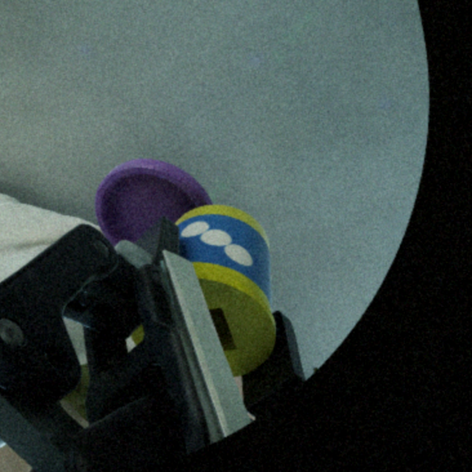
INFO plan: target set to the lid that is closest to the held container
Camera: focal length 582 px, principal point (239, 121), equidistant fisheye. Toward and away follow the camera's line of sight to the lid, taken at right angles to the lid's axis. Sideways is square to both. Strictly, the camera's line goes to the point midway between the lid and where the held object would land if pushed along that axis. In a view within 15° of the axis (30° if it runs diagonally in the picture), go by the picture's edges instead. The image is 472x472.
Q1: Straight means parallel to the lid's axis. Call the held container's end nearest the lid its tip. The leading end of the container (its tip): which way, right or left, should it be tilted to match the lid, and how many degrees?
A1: Right, 8°
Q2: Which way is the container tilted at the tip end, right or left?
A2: Left
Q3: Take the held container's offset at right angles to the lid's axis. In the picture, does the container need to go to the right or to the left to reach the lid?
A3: It needs to go to the left.
